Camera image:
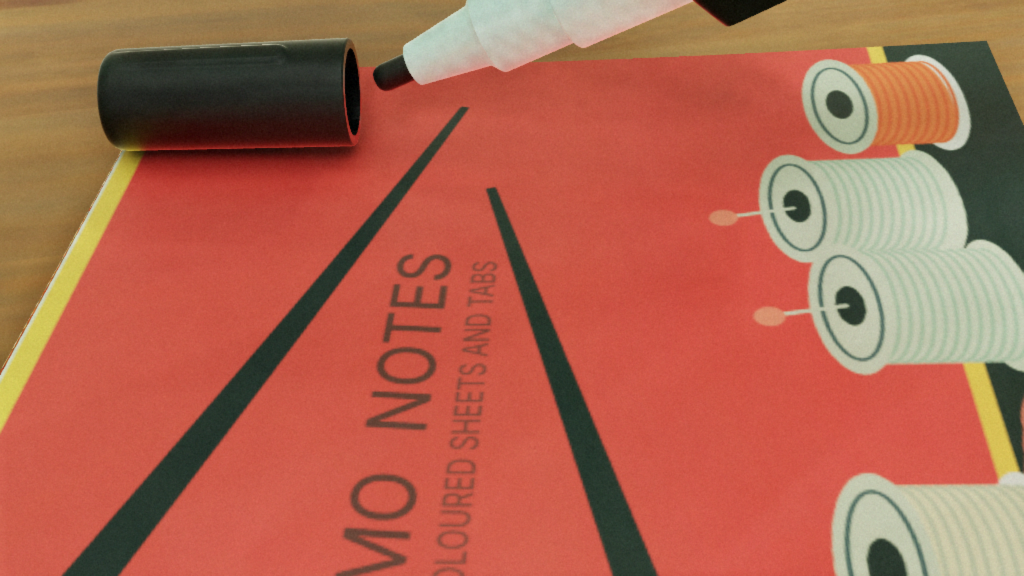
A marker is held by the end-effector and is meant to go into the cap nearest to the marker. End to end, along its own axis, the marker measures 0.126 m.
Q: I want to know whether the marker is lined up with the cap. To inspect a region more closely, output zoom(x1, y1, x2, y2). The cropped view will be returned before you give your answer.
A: zoom(300, 0, 600, 300)
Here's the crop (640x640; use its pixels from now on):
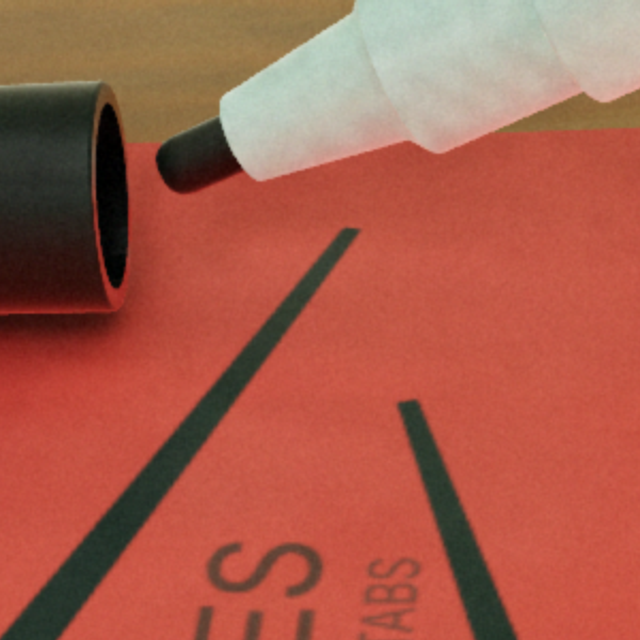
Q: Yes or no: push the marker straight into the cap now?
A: No. Swing the marker's back end 20.2° down in the image and 15.1° away from the camera, pivoting on its leading end. Then push it straight in.
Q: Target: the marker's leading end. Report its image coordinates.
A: [166, 173]
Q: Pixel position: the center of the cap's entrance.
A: [112, 196]
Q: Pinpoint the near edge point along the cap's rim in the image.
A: [95, 197]
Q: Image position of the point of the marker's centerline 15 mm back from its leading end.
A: [364, 83]
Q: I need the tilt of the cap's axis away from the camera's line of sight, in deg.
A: 80.0
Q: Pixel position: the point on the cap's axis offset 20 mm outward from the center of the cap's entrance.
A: [414, 186]
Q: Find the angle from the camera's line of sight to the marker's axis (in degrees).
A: 67.6
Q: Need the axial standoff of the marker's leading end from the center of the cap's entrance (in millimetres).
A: 3.9
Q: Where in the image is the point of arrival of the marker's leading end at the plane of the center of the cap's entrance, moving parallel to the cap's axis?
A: [107, 174]
